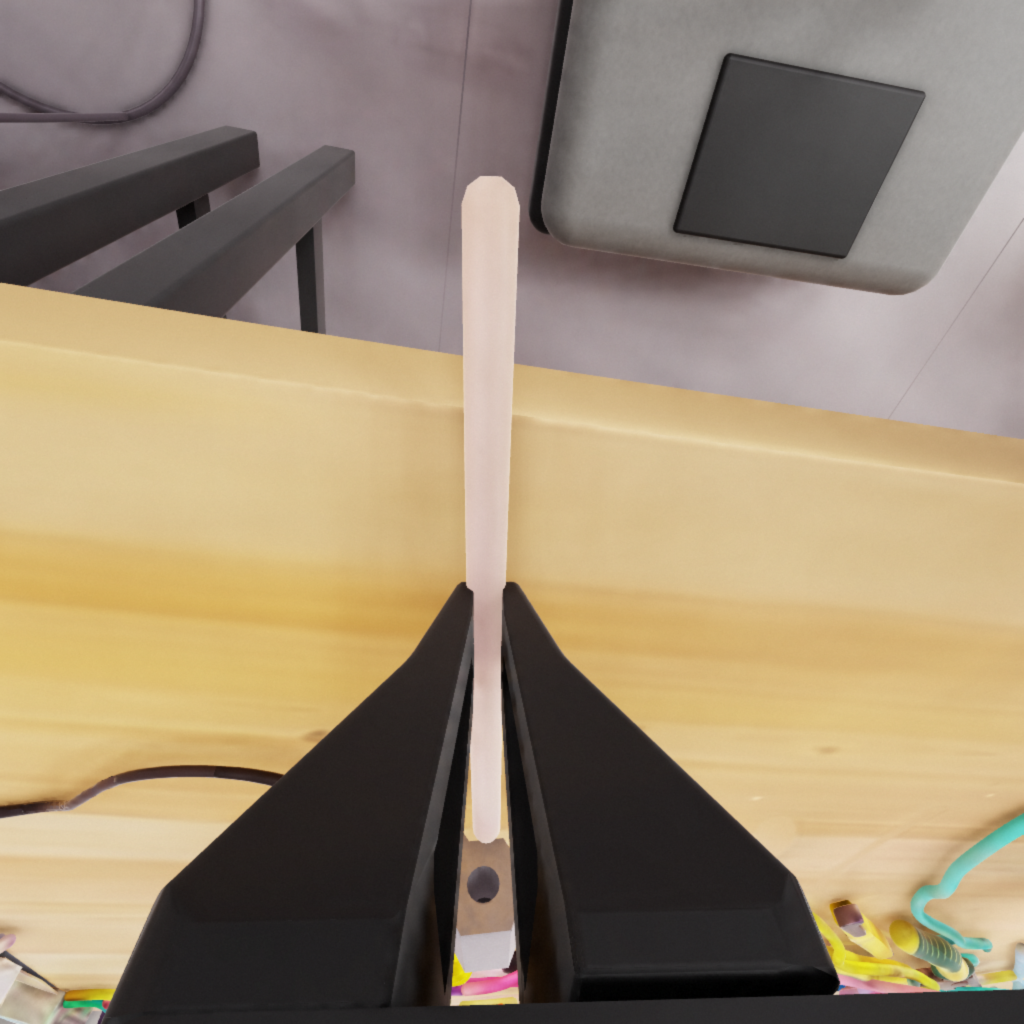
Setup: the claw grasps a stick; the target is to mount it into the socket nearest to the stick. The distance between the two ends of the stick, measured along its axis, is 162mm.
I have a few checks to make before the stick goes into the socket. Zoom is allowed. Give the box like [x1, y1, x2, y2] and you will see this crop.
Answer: [400, 730, 570, 900]
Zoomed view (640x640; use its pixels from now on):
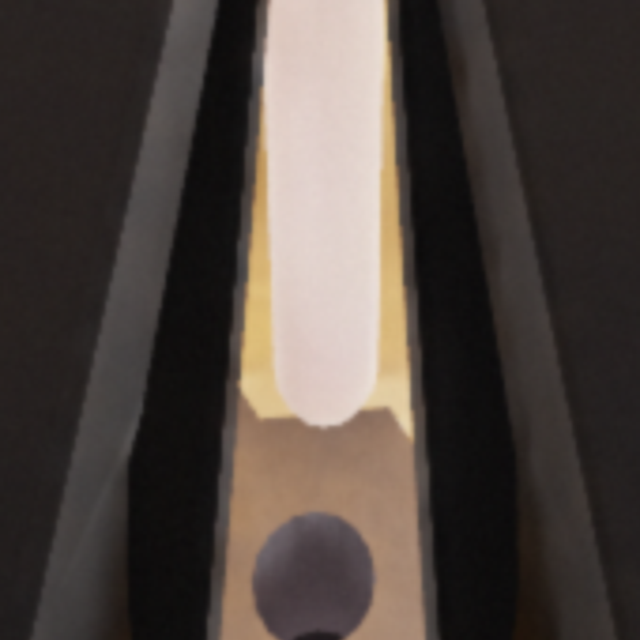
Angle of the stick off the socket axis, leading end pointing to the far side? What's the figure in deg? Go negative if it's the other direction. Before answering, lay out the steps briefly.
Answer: Leading end at (325, 392)
30 mm back along its center line: (327, 162)
If it were straight, that would be at (322, 212)
The difference has a component of 50.7 px to the far side
At about 14.79 px/mm, that's 50.7 / 14.79 = 3.4 mm
Its tail end leans asin(3.4 / 30) = 7° that way, so its leading end points to the near side
So: -7
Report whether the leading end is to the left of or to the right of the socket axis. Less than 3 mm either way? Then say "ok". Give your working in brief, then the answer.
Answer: Leading end at (325, 392), socket at (313, 580)
Gap along the axis ≈ 13.5 mm
Pushed straight in, it lands at (326, 460)
Its miss has a component of 15.9 px right
Scale that way ≈ 12.71 px/mm
Offset = 15.9 / 12.71 = 1.3 mm
So: ok
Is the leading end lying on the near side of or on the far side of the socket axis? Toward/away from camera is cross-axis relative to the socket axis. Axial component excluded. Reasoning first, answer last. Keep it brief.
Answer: Leading end at (325, 392), socket at (313, 580)
Gap along the axis ≈ 13.5 mm
Pushed straight in, it lands at (326, 460)
Its miss has a component of 119.0 px to the far side
Scale that way ≈ 14.27 px/mm
Offset = 119.0 / 14.27 = 8.3 mm
So: Far side
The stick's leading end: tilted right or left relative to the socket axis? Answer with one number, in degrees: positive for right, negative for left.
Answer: -1
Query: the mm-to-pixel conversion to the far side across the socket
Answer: 14.8
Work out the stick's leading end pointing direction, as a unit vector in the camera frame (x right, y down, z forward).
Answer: [-0.03, 0.84, 0.54]
